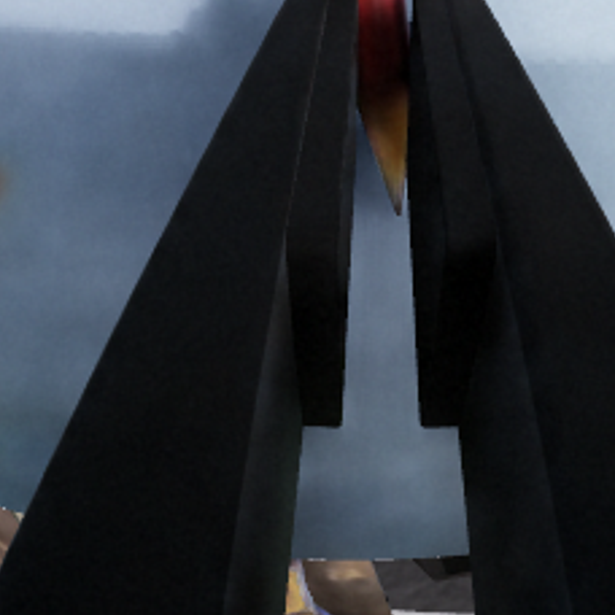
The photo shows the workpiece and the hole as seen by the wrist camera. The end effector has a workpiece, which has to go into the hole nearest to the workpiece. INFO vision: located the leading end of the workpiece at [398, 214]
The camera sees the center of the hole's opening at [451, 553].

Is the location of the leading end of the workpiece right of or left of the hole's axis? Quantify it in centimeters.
right, 0.61 cm
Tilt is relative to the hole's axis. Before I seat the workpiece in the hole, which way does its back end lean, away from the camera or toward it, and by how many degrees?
Toward the camera, by 2 degrees.
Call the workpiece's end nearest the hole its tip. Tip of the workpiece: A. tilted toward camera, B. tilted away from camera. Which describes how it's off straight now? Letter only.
B
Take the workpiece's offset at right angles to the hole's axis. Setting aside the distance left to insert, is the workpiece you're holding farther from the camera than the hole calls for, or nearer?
Farther
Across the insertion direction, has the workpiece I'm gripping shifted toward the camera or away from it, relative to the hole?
It has shifted away from the camera.
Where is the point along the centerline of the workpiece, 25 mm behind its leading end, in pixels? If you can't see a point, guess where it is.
[377, 27]
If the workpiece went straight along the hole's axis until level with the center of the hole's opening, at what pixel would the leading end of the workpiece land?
[480, 536]
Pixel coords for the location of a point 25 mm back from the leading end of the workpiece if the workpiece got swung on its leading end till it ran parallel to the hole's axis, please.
[354, 29]
